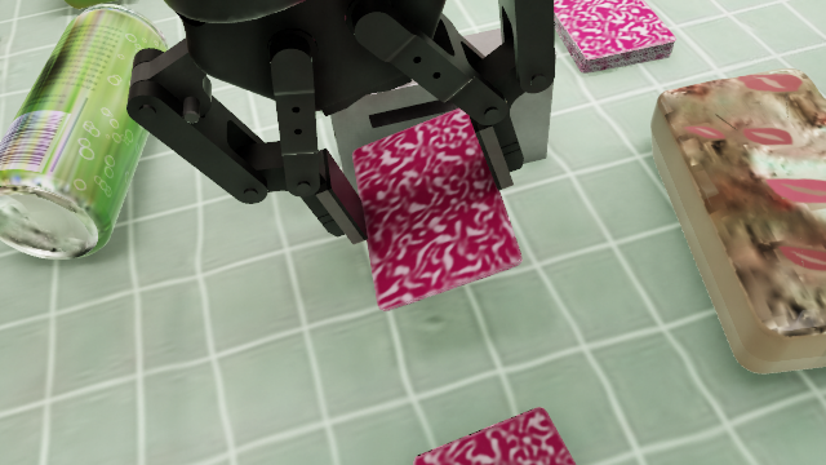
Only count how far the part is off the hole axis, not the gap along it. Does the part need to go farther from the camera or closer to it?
Farther from the camera, by 6 mm.

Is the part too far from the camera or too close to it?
Too close to the camera, by 6 mm.

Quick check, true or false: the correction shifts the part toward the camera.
False

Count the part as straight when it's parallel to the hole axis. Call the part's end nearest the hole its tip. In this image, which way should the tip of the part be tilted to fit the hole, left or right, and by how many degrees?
Left, 4 degrees

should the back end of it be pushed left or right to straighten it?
right

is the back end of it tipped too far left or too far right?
left

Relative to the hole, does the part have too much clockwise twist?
No.

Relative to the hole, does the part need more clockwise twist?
Yes.

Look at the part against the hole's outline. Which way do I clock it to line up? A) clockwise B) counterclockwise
A

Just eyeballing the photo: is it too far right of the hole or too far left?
It's too far left.

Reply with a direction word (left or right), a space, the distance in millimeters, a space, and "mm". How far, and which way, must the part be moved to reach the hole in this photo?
right 14 mm

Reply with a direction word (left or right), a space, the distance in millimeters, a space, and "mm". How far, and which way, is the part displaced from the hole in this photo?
left 14 mm
